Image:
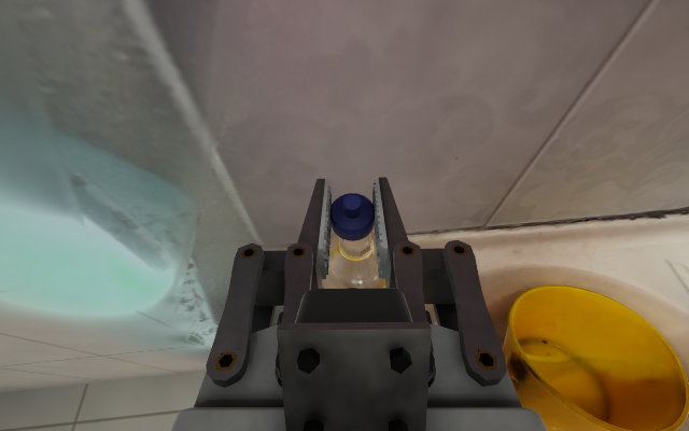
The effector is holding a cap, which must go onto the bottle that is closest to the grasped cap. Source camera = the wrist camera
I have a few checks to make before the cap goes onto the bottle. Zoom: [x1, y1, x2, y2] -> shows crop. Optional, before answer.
[330, 170, 440, 280]
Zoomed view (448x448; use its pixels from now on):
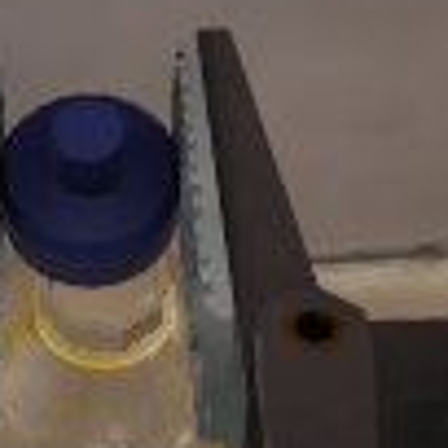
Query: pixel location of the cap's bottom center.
x=90, y=205
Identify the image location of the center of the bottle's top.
x=104, y=274
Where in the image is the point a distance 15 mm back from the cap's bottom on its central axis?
x=88, y=155
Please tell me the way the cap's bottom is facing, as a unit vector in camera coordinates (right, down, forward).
[0.04, 0.45, 0.89]
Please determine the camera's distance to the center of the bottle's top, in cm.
18.6 cm
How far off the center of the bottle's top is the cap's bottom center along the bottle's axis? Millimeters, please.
15 mm
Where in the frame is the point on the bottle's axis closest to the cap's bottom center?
x=105, y=223
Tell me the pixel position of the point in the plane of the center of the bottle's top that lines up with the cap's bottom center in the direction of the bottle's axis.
x=90, y=257
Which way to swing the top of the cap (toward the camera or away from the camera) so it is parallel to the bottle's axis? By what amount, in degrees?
6 degrees away
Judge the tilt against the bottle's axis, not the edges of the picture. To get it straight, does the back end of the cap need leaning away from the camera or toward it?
Away from the camera
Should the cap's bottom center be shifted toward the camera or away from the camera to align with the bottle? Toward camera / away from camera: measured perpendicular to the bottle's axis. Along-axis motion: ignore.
Toward
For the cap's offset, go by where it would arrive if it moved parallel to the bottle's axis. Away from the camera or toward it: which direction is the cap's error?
Away from the camera.
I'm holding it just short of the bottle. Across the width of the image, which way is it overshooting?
To the left.
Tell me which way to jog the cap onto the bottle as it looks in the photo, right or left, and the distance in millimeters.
Right, 2 millimeters
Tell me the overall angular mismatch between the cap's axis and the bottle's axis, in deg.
6
